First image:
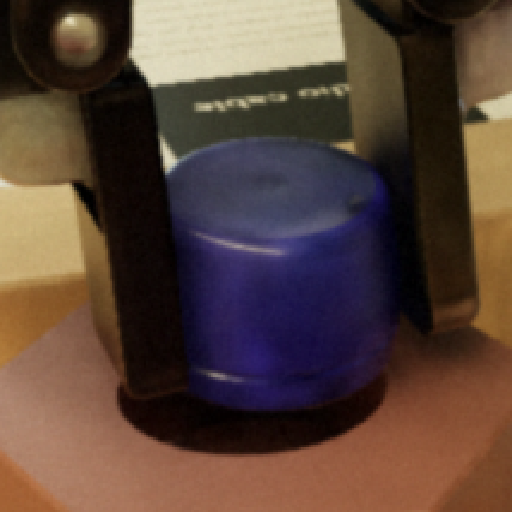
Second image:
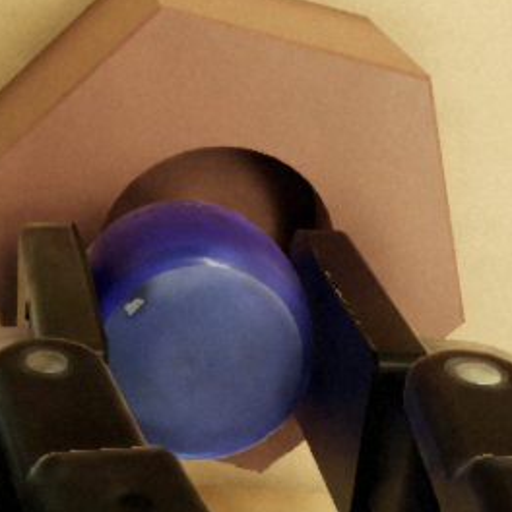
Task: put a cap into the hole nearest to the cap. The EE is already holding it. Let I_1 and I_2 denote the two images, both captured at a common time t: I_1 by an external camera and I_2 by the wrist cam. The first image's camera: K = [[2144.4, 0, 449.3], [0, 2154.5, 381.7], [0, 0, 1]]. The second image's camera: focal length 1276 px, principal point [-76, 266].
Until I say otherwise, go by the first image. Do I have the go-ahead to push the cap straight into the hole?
No. Tilt the cap's rear end 5.1 deg away from the camera, pivoting on its leading end. Move the cap 2.8 mm left and 6.9 mm toward the camera. Then slide it straight in.
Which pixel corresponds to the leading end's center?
[274, 346]
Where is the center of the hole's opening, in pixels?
[252, 387]
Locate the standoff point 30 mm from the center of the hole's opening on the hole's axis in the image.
[239, 149]
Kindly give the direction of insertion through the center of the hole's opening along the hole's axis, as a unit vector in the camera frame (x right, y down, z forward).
[0.01, 0.88, 0.48]
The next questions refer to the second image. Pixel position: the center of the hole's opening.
[214, 257]
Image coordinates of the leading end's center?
[178, 300]
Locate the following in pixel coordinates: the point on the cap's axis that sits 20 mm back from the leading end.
[196, 356]
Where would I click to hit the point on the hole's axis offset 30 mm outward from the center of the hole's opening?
[246, 359]
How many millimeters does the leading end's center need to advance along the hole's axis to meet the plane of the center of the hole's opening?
1.7 mm
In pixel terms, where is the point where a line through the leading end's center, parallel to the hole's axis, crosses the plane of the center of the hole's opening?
[177, 295]
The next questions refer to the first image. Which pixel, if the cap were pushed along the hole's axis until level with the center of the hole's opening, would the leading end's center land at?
[275, 358]
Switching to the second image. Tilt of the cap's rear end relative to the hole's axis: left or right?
Right
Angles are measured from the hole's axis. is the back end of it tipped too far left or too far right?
right
